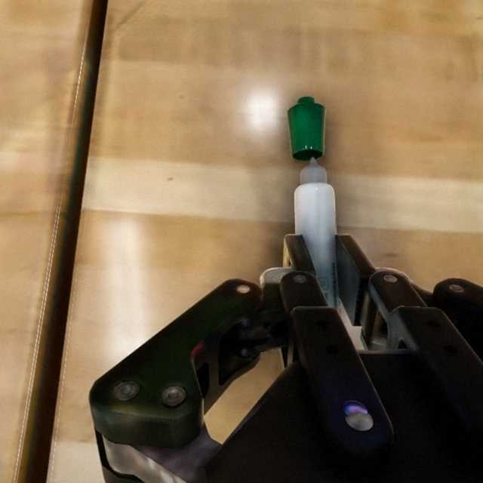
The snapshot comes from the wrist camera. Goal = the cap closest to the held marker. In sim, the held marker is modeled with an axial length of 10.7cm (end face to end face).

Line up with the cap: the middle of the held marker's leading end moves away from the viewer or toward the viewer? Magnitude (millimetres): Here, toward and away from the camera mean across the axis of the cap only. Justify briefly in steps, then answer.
Leading end at [312, 157], cap at [307, 155]
Gap along the axis ≈ 2.6 mm
Pushed straight in, it lands at [312, 152]
Its miss has a component of 2.7 px toward the viewer
Scale that way ≈ 0.8 px/mm
Offset = 2.7 / 0.8 = 3.4 mm
=> 3.4 mm away
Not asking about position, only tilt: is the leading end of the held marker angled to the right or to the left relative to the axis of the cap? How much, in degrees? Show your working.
Leading end at [312, 157]
50 mm back along its center line: [317, 265]
If it were straight, that would be at [315, 266]
The difference has a component of 1.2 px to the right
At about 2.35 px/mm, that's 1.2 / 2.35 = 0.5 mm
Its back end leans asin(0.5 / 50) = 1° that way, so its leading end points to the left
=> 1 degree left
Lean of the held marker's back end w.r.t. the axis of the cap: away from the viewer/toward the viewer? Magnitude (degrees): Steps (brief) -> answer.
If it were straight, the held marker would be seen about 69° from end-on
It's seen about 65° from end-on
Its back end leans 69 - 65 = 4° toward the viewer, so its leading end points away from the viewer
=> 4 degrees toward
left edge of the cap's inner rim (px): [292, 156]
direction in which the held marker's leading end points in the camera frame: [0.00, -0.97, 0.22]
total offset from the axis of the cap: 4.0 mm
